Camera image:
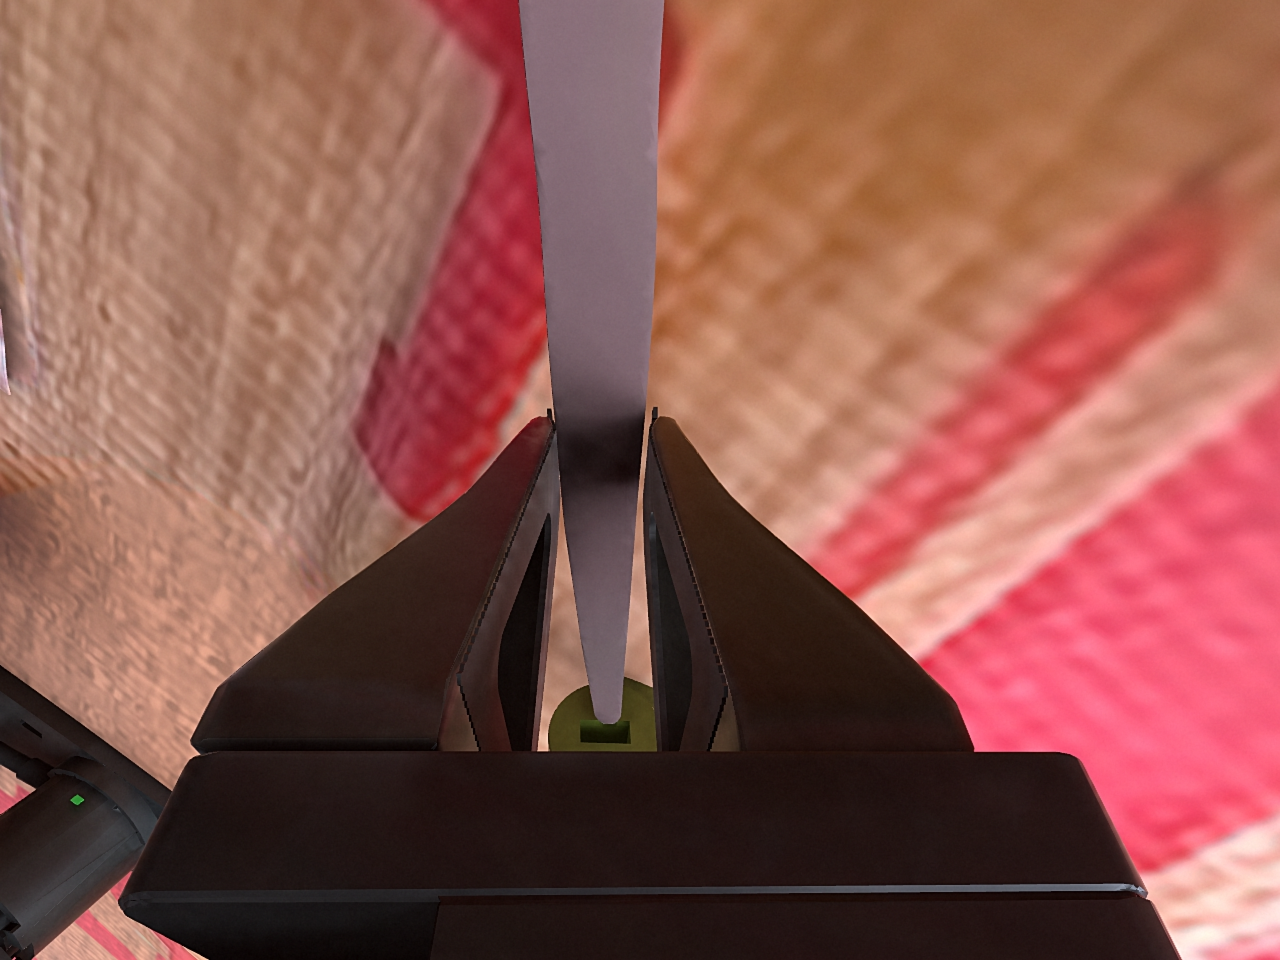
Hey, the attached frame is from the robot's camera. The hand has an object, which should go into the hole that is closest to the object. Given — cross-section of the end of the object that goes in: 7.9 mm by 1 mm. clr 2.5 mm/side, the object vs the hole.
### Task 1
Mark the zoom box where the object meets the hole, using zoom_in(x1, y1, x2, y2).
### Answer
zoom_in(540, 600, 690, 750)
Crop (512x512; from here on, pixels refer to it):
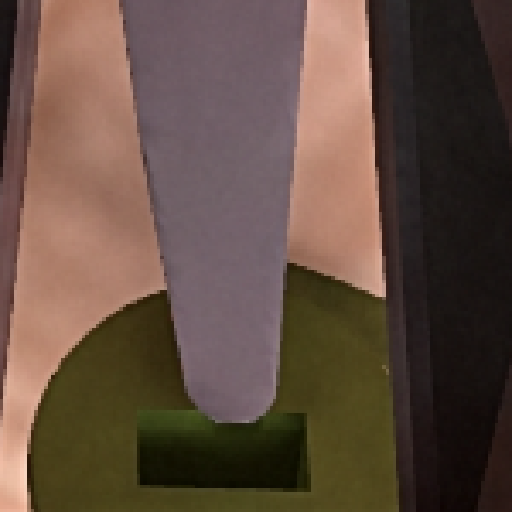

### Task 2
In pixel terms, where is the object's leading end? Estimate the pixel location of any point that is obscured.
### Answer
[231, 421]

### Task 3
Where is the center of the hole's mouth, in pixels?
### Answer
[222, 449]

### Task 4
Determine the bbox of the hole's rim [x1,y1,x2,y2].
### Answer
[132, 408, 310, 490]

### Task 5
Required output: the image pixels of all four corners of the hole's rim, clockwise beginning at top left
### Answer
[137, 408], [310, 413], [310, 490], [132, 485]

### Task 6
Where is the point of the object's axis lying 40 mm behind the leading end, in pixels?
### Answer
[227, 21]

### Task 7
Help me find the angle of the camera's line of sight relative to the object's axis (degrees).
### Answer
37°

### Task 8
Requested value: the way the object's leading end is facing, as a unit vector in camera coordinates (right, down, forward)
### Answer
[-0.02, 0.84, 0.54]

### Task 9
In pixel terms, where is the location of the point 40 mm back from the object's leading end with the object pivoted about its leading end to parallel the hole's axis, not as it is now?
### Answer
[261, 86]

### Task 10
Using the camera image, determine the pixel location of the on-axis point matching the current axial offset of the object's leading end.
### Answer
[223, 443]

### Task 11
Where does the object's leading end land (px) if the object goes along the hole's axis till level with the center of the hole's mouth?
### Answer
[231, 426]

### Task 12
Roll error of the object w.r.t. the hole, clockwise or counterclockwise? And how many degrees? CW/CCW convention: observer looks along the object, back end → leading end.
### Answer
Counterclockwise, 1°

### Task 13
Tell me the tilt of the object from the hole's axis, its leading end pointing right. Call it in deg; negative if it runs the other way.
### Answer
4

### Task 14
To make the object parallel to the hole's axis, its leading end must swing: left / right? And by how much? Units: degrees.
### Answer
Left, 4°

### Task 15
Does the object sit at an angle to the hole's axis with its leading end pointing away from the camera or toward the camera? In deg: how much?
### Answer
Toward, 8°

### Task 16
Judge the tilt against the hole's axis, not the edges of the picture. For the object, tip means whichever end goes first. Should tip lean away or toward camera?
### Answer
away

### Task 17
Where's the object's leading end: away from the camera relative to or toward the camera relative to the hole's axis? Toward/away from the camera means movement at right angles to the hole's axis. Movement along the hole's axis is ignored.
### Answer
Away

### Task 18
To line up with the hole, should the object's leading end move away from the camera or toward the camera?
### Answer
Toward
